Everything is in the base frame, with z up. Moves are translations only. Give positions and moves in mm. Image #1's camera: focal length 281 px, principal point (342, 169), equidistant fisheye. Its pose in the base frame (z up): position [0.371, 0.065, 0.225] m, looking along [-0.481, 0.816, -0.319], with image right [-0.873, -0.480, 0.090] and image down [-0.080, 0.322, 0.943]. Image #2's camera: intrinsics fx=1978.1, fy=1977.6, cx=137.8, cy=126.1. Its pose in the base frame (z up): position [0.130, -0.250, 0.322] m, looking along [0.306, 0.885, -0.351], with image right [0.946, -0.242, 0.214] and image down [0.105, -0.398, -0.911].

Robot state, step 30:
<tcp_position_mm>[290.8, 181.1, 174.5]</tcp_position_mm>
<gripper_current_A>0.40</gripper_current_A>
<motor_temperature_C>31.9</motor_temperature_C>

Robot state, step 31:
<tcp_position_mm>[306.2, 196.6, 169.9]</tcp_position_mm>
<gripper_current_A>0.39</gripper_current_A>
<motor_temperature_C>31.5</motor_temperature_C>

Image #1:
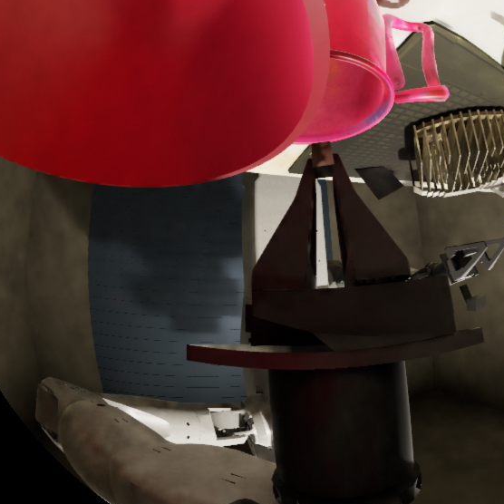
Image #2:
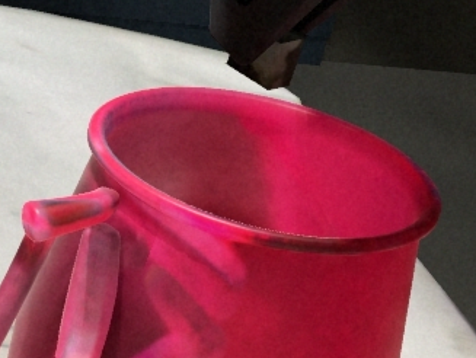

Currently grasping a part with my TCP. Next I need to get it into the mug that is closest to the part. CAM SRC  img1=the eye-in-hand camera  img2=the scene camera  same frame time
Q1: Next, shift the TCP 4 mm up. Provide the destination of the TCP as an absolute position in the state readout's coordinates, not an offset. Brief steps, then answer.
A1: Now at [306.2, 196.6, 169.9]
Move by [0.0, 0.0, 4.0]
x: 306.2 + 0.0 = 306.2
y: 196.6 + 0.0 = 196.6
z: 169.9 + 4.0 = 173.9
=> [306.2, 196.6, 173.9]
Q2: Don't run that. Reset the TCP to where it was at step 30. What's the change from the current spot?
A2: [-15.4, -15.5, 4.6]
